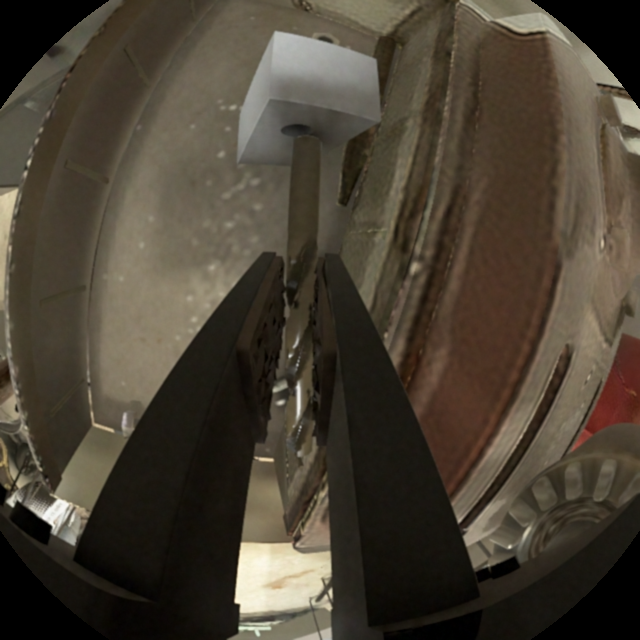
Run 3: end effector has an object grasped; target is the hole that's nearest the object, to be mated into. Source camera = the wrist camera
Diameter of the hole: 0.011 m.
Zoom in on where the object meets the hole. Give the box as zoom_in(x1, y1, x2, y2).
zoom_in(230, 90, 370, 230)
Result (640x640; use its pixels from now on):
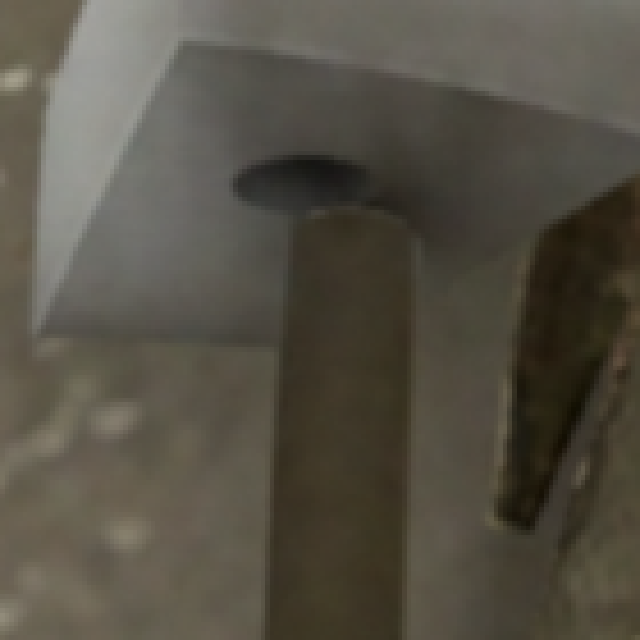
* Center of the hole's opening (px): (306, 186)
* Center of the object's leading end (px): (352, 234)
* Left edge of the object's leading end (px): (285, 232)
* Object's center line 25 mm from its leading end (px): (338, 524)
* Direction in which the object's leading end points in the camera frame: [0.03, -0.99, -0.15]
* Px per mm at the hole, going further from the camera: 5.3
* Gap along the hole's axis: 0.0019 m
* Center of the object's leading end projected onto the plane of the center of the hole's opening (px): (352, 213)
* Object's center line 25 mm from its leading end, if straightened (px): (350, 533)
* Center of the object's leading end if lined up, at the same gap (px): (305, 208)
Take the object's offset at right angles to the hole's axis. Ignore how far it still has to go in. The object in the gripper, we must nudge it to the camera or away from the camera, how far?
To the camera, 5.4 mm.
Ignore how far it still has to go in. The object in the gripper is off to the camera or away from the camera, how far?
Away from the camera, 5.4 mm.
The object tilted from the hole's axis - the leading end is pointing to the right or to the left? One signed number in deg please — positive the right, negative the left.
+2.3
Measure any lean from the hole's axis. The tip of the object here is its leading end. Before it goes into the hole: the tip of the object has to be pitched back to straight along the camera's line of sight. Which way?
Toward the lens
